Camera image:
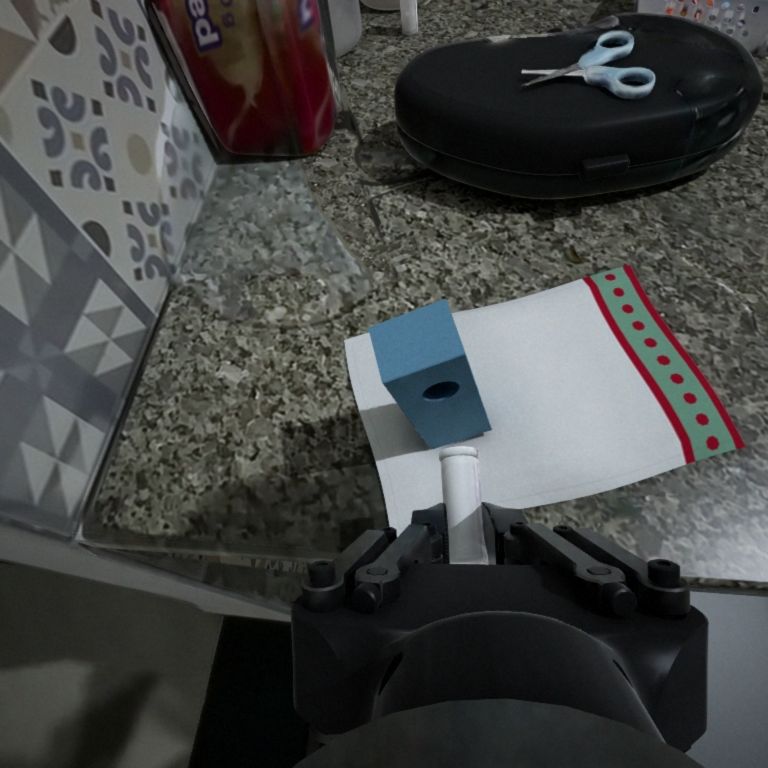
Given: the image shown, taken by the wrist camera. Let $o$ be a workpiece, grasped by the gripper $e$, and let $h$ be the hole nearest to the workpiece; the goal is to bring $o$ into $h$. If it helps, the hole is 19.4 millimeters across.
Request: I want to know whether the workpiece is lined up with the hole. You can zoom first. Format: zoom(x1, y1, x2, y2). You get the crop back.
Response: zoom(340, 310, 610, 580)
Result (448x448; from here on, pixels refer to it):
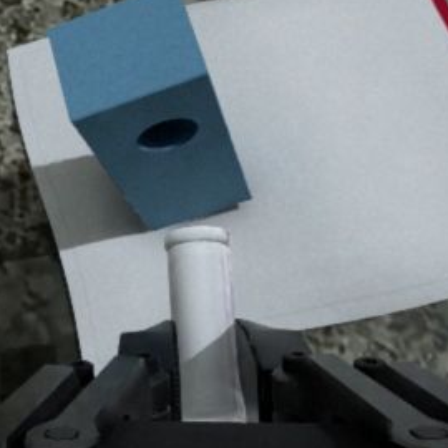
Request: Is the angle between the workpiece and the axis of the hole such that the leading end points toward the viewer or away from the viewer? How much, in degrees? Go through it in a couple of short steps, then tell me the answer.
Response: If it were straight, the workpiece would be seen about 70° from end-on
It's seen about 73° from end-on
Its tail end leans 73 - 70 = 3° away from the viewer, so its leading end points toward the viewer
=> Toward, 3°
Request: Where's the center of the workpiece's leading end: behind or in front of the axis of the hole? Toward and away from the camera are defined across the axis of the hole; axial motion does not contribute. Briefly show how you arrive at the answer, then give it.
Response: Leading end at [197, 235], hole at [167, 135]
Gap along the axis ≈ 35.6 mm
Pushed straight in, it lands at [162, 126]
Its miss has a component of 9.8 px toward the viewer
Scale that way ≈ 1.51 px/mm
Offset = 9.8 / 1.51 = 6.5 mm
=> In front
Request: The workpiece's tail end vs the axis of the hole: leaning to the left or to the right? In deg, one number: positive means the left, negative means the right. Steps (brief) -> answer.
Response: Leading end at [197, 235]
30 mm back along its center line: [205, 345]
If it were straight, that would be at [230, 340]
The difference has a component of 25.0 px to the left
At about 3.85 px/mm, that's 25.0 / 3.85 = 6.5 mm
Its tail end leans asin(6.5 / 30) = 13° that way, so its leading end points to the right
=> +13
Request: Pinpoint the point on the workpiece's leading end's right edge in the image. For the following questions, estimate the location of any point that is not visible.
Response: [230, 233]
